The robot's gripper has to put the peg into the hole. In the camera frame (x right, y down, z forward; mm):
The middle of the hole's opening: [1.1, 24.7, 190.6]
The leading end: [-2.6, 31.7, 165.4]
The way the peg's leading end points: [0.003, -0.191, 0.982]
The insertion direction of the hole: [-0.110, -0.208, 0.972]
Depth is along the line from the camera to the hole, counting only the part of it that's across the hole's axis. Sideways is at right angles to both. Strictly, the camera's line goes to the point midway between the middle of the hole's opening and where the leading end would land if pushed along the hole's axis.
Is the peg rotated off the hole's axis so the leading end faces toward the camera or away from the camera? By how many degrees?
Away, 2.8 degrees
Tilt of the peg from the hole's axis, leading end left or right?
Right
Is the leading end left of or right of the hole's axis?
Left
